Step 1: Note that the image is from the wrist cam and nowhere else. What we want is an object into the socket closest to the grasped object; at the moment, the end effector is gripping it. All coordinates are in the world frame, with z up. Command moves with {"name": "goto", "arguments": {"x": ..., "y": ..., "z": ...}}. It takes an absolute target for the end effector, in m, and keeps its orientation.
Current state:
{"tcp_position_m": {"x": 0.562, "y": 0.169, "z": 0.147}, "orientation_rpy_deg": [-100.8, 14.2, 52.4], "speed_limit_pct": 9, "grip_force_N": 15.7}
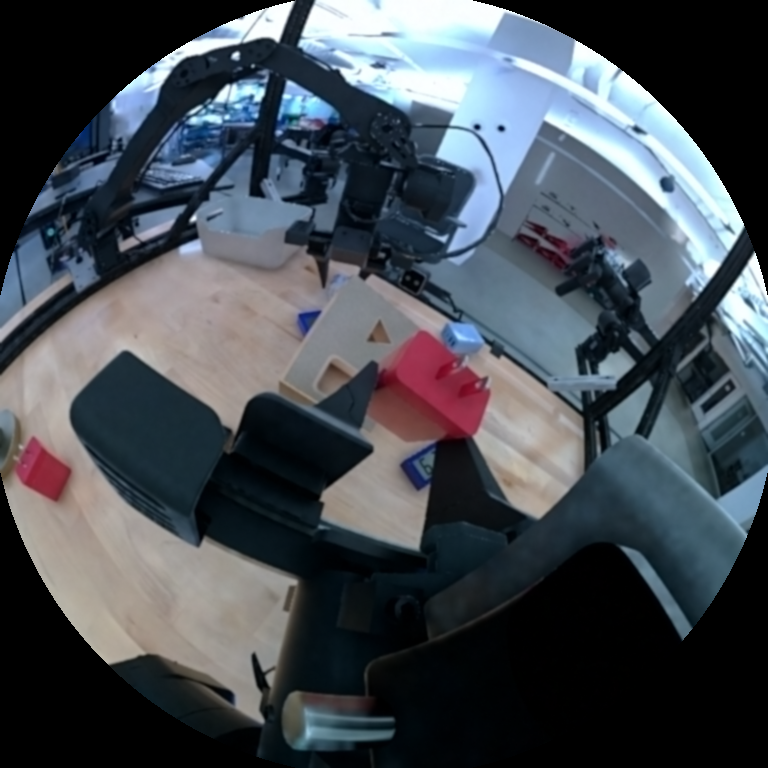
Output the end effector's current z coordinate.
0.147 m
